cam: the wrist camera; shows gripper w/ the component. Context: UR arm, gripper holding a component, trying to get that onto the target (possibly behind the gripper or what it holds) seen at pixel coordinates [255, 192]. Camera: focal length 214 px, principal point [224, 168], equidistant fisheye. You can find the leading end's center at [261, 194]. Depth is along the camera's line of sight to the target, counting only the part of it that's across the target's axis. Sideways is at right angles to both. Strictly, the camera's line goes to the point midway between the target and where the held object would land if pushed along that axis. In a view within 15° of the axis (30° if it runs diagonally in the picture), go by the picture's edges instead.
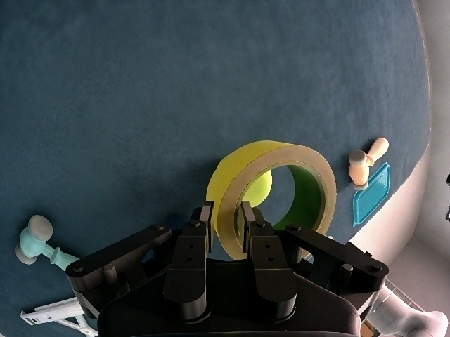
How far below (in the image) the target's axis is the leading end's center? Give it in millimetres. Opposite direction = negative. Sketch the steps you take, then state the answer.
Leading end at [261, 194], target at [255, 192]
Gap along the axis ≈ 11.4 mm
Pushed straight on, it lands at [255, 189]
Its miss has a component of 1.7 px up in the image
Scale that way ≈ 1.01 px/mm
Offset = 1.7 / 1.01 = 1.7 mm
=> -1.7
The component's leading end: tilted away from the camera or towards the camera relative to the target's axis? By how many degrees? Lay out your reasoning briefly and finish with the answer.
Leading end at [261, 194]
30 mm back along its center line: [274, 205]
If it were straight, that would be at [277, 210]
The difference has a component of 5.0 px towards the camera
At about 0.82 px/mm, that's 5.0 / 0.82 = 6.1 mm
Its rear end leans asin(6.1 / 30) = 12° that way, so its leading end points away from the camera
=> 12° away
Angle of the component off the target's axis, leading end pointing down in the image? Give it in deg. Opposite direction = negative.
2
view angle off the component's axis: 29°
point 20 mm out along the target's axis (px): [265, 201]
